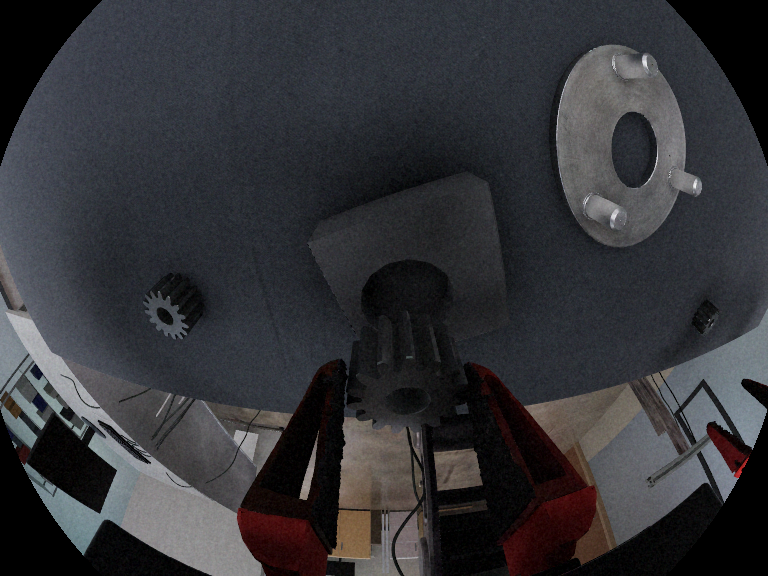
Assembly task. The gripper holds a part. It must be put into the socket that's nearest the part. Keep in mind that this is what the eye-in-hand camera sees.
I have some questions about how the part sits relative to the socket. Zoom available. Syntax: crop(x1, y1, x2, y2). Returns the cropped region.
crop(290, 180, 530, 420)
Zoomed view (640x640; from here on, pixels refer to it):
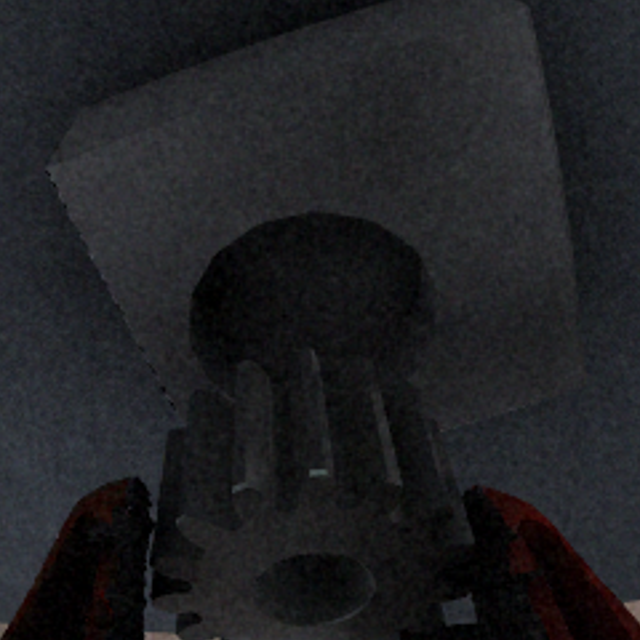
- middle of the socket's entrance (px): (314, 326)
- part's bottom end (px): (303, 463)
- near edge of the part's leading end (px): (288, 348)
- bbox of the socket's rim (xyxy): [189, 213, 437, 419]
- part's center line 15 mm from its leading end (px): (309, 534)
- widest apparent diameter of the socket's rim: 251 px
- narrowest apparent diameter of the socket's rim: 205 px
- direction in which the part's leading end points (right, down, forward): [0.00, -0.47, 0.88]
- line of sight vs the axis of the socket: 35 deg
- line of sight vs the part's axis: 42 deg
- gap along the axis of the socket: 30.5 mm
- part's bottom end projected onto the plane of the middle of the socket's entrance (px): (292, 345)
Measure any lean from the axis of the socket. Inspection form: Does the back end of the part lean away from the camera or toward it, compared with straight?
The back end leans 4° toward the camera.
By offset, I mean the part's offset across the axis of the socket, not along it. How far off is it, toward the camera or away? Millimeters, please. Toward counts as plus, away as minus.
-3.8 mm
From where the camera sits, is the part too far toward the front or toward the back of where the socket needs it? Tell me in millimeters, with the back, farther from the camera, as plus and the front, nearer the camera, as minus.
+3.8 mm
